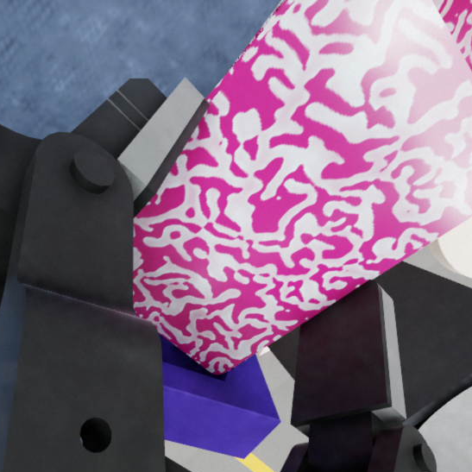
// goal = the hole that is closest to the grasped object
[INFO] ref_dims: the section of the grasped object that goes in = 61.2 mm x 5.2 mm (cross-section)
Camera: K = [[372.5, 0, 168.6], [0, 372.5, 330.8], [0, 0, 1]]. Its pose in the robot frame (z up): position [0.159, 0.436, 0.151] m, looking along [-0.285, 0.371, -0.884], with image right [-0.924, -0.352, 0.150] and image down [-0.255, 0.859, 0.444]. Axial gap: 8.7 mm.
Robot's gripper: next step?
Swing the grasped object's back end 16° left and 3° to the far side, pivoting on its leading end. Twist it 8° counterclockwise, as seen from its back end. Then guide it straight in.

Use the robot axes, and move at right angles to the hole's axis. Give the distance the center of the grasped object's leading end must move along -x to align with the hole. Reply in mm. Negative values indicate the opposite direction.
0.0

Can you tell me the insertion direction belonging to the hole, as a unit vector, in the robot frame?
[0.07, 0.98, -0.21]

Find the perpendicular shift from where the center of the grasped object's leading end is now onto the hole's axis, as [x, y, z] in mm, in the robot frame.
[0.0, 0.0, 0.1]

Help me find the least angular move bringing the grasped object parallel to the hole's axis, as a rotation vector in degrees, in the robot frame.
[8, 2, 14]

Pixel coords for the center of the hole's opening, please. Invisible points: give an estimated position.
(141, 344)

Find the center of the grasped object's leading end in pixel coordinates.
(152, 324)

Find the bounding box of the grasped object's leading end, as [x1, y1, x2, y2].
[73, 264, 217, 378]

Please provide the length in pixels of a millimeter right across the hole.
3.1

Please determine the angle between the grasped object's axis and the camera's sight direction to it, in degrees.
56°

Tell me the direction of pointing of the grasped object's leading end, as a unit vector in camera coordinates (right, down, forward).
[-0.64, 0.54, 0.54]

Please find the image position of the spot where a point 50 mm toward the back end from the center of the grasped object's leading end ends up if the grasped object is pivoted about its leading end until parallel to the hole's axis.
(239, 168)

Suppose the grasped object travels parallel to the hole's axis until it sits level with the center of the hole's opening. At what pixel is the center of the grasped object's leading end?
(141, 344)
